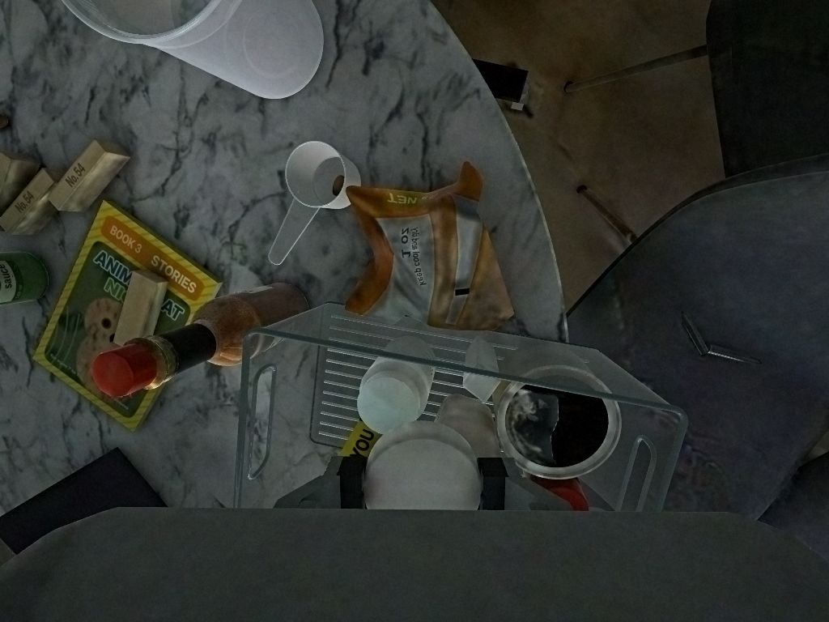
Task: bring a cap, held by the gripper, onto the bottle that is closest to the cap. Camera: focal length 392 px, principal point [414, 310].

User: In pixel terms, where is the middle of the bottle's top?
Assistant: [387, 406]
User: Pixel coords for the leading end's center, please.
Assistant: [422, 471]
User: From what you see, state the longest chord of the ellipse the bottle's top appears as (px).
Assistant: 62
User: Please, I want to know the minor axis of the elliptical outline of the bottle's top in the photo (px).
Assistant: 56
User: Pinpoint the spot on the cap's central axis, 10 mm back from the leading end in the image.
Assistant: [422, 486]
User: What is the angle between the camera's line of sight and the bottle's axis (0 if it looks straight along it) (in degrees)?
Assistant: 27
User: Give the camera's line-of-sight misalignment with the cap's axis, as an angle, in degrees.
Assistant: 34
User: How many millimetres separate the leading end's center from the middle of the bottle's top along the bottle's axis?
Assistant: 87.0 mm
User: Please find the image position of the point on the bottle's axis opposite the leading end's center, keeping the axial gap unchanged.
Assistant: [345, 490]
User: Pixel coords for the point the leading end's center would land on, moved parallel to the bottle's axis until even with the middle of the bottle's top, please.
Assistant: [438, 391]
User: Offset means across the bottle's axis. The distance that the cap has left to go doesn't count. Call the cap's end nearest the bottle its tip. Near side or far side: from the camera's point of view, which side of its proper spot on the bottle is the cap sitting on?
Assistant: Near side
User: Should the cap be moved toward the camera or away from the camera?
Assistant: away from the camera
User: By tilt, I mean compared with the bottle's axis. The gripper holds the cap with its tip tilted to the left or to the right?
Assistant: The tip is tilted to the left.
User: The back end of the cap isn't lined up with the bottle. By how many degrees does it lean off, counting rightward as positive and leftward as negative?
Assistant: +7°
